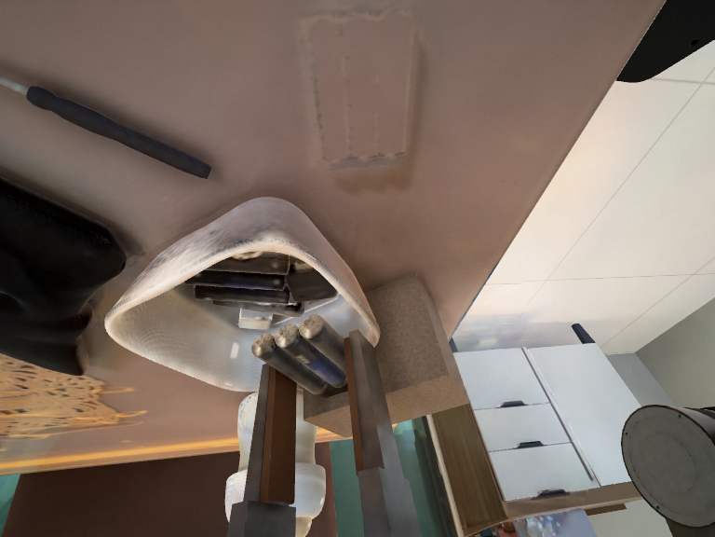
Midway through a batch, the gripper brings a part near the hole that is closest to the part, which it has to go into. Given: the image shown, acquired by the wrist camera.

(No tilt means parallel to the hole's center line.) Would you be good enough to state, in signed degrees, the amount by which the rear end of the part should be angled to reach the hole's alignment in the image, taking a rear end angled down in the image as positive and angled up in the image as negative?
+2.5°

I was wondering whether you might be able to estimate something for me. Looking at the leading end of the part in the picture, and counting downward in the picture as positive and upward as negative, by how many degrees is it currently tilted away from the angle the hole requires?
+2.5°

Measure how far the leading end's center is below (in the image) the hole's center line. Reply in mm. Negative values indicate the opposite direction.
0.3

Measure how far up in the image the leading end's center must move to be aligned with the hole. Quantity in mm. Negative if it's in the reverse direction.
0.3

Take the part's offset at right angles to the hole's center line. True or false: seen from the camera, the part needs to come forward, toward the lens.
False

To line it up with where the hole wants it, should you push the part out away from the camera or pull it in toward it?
Push out
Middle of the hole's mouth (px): (345, 380)
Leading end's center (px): (340, 378)
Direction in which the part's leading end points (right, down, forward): [0.43, 0.60, 0.68]

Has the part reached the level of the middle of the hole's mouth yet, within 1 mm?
No
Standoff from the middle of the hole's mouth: 12.9 mm
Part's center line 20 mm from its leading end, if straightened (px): (317, 362)
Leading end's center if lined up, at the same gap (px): (332, 371)
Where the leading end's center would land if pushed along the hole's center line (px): (353, 386)
